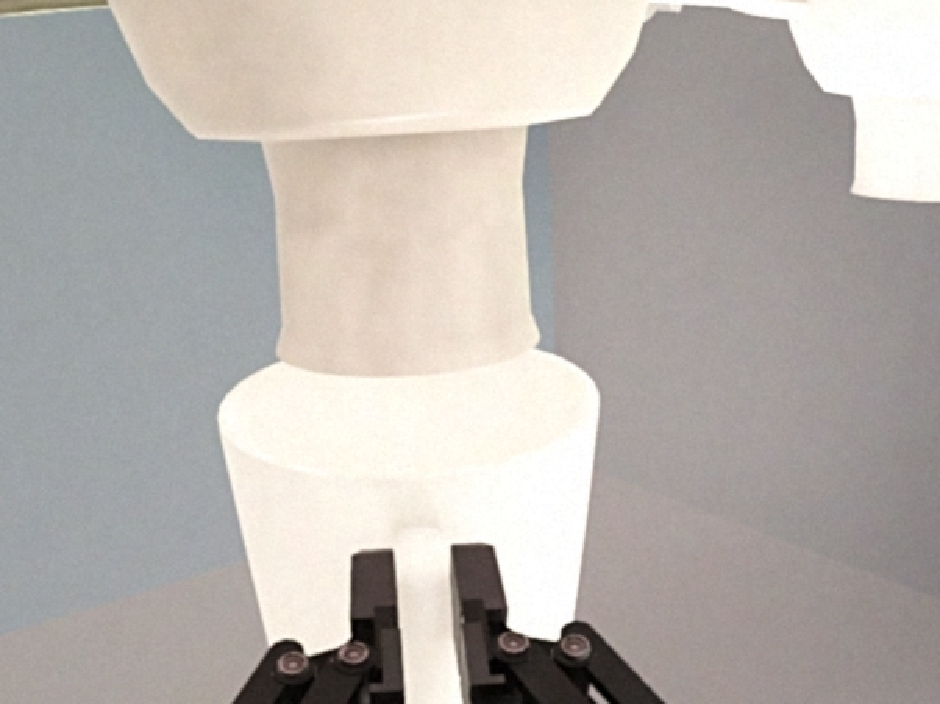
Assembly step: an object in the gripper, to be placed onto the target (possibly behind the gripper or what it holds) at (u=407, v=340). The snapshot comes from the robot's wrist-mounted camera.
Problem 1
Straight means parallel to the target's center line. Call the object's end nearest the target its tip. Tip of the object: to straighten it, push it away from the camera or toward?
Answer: Away
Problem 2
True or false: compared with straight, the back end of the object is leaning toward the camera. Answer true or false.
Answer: false
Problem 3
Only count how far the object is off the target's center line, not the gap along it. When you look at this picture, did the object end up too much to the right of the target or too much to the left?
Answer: left
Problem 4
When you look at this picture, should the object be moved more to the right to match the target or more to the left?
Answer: right
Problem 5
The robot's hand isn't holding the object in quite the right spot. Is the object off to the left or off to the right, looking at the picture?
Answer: It's off to the left.
